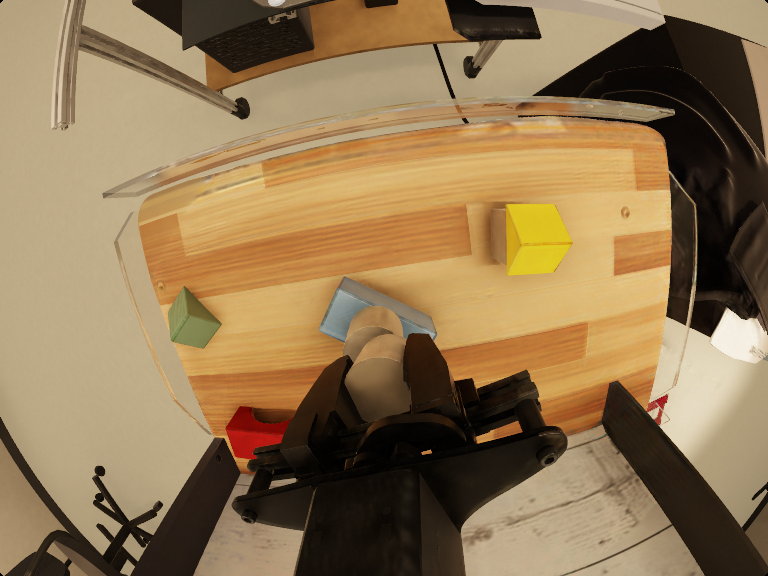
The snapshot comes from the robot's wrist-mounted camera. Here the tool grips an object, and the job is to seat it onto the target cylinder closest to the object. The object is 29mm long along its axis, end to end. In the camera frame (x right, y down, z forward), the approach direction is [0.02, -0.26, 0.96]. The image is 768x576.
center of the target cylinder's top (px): (373, 355)
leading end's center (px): (390, 364)
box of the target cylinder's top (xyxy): [342, 326, 404, 381]
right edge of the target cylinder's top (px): (405, 356)
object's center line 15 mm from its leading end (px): (386, 377)
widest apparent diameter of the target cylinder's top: 63 px
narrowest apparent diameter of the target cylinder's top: 55 px
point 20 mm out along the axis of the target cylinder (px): (371, 377)
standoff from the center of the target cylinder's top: 6 mm
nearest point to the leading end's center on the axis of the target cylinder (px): (373, 360)
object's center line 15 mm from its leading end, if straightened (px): (390, 381)
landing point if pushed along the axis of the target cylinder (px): (390, 358)

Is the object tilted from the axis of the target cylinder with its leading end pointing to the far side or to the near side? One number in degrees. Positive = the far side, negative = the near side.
7

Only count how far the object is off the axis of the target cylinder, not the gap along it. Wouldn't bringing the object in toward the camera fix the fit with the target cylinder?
Yes

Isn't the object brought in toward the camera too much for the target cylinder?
No
